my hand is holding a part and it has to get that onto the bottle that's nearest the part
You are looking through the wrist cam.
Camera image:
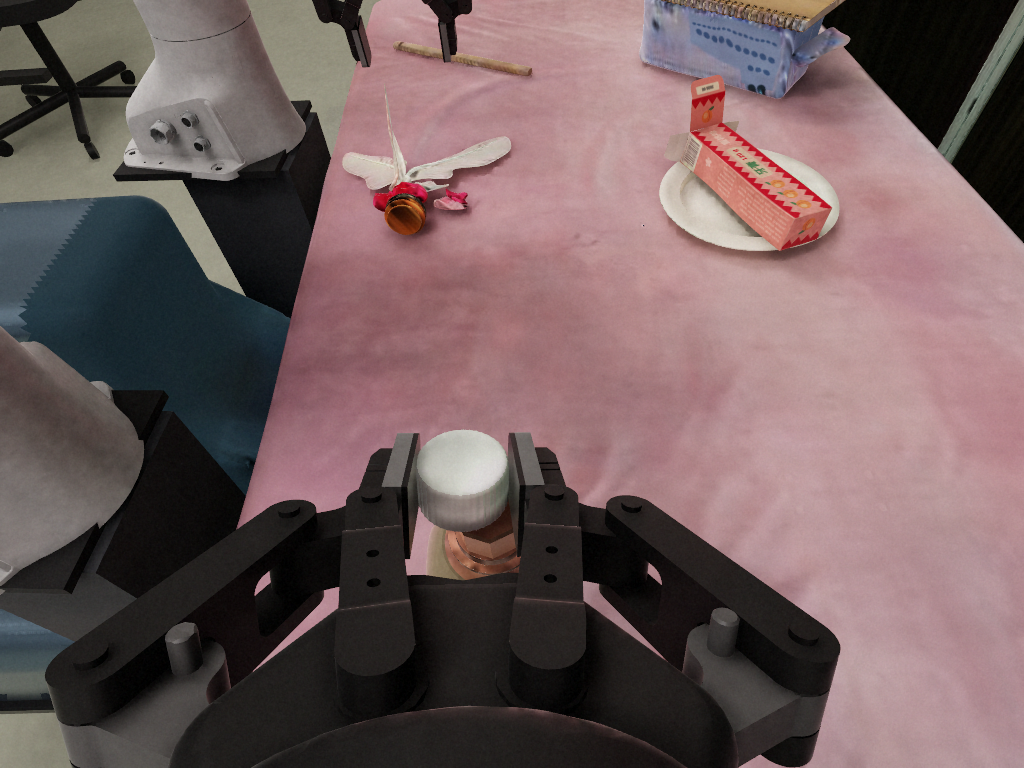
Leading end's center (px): (463,495)
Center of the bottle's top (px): (488,509)
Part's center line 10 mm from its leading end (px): (462,473)
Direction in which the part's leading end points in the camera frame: [-0.03, 0.77, 0.63]
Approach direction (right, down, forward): [0.05, 0.62, 0.79]
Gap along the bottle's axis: 11 mm
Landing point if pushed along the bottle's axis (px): (467,510)
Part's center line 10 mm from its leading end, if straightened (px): (459,479)

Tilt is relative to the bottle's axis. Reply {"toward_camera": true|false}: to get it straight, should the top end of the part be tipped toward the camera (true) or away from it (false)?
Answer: {"toward_camera": true}

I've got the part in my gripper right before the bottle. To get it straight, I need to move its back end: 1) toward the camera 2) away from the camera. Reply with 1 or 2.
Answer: 1

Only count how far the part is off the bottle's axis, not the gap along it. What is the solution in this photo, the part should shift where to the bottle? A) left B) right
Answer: B

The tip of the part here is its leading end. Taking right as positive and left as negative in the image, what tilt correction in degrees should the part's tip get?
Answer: 7°

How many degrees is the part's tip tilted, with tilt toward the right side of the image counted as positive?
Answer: -7°
